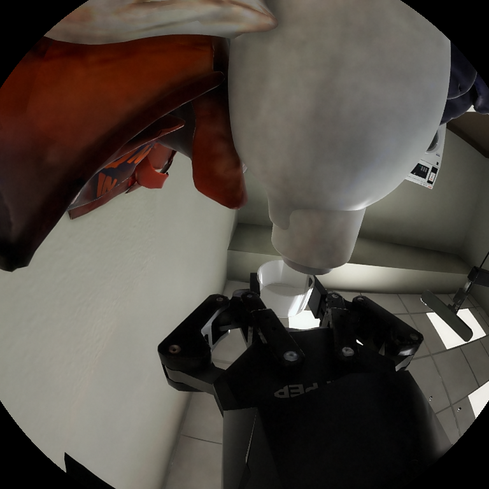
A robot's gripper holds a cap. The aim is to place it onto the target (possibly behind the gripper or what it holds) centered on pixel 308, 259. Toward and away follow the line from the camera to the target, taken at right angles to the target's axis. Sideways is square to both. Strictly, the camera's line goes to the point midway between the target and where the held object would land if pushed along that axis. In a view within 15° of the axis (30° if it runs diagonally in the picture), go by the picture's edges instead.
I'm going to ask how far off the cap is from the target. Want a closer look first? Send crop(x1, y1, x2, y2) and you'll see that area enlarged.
crop(190, 190, 350, 350)
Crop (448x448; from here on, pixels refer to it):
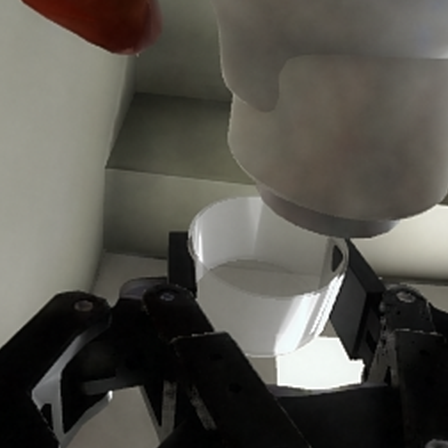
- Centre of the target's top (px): (330, 193)
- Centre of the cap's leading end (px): (269, 240)
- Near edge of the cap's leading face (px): (251, 295)
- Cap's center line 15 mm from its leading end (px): (261, 279)
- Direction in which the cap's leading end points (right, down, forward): [0.03, -0.86, -0.51]
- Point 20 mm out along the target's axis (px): (314, 253)
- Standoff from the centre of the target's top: 18.3 mm
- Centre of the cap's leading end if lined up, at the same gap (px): (315, 248)
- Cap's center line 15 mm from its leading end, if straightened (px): (260, 281)
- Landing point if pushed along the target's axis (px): (281, 185)
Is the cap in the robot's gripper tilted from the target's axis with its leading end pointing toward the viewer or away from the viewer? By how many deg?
3° toward
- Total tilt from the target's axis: 3°
